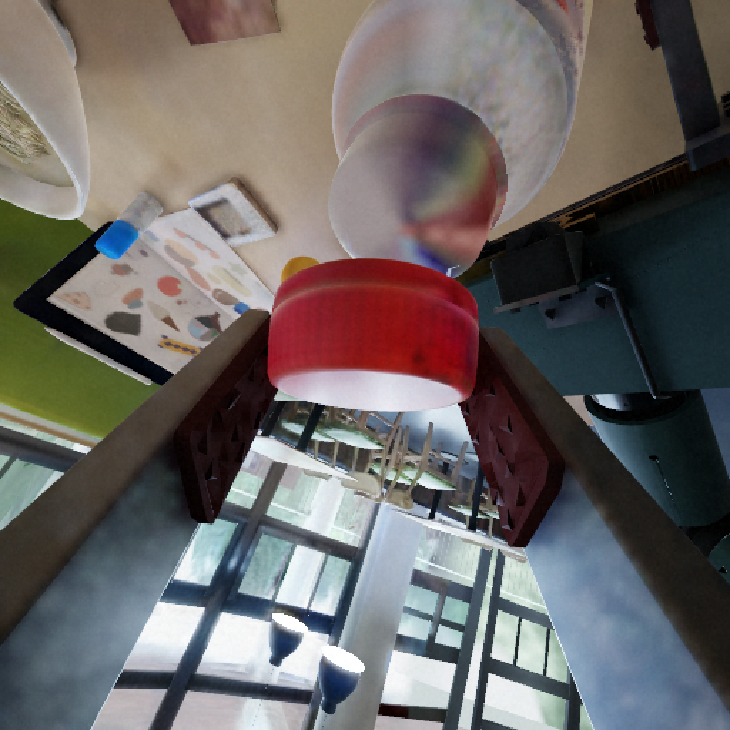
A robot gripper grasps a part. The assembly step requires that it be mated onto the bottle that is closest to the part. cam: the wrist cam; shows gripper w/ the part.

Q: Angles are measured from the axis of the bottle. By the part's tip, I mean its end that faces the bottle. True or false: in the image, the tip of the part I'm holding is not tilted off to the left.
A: False
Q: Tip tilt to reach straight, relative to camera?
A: 6° away from the camera.
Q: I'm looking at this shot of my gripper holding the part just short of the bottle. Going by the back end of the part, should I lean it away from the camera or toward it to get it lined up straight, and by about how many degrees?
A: Toward the camera, 6°
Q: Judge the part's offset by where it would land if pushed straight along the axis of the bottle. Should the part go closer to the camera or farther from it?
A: Closer
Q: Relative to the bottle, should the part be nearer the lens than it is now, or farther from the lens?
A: Nearer
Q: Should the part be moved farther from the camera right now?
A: No
